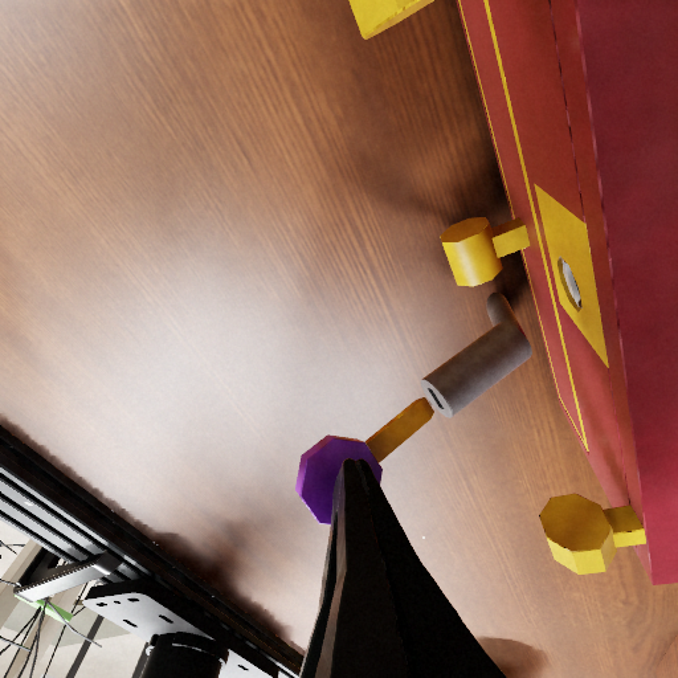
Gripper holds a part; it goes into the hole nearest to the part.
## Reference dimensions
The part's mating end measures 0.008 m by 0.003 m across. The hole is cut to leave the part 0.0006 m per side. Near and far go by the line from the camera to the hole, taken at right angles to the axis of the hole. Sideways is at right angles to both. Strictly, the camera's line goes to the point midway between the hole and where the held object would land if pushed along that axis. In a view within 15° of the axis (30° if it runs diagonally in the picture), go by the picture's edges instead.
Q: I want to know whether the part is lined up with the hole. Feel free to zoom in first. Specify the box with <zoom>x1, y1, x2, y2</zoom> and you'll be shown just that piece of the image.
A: <zoom>320, 340, 460, 480</zoom>
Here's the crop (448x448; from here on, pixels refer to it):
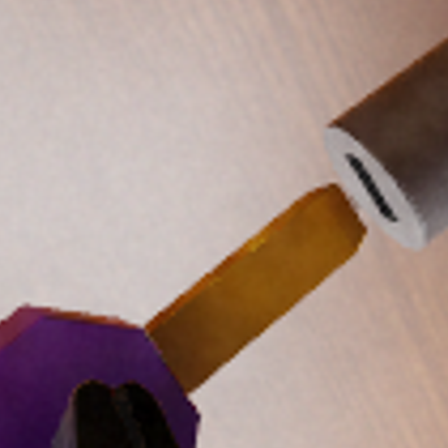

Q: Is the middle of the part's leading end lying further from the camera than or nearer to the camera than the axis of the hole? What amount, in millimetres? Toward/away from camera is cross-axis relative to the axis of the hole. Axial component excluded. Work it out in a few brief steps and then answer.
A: Leading end at (351, 206), hole at (371, 188)
Gap along the axis ≈ 4.8 mm
Pushed straight in, it lands at (384, 181)
Its miss has a component of 15.0 px nearer to the camera
Scale that way ≈ 2.54 px/mm
Offset = 15.0 / 2.54 = 5.9 mm
So: 5.9 mm nearer

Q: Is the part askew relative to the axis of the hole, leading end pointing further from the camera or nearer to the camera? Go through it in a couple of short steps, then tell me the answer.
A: If it were straight, the part would be seen about 75° from end-on
It's seen about 68° from end-on
Its rear end leans 75 - 68 = 7° nearer to the camera, so its leading end points further from the camera
So: Further

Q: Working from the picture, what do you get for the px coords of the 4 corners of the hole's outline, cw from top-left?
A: (342, 153), (357, 156), (400, 223), (384, 218)

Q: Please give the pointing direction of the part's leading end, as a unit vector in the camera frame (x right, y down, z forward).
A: [0.78, -0.54, 0.30]

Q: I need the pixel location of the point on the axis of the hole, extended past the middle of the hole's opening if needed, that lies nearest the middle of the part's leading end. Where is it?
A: (338, 212)

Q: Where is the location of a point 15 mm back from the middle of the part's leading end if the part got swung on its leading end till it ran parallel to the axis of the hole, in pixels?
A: (242, 287)
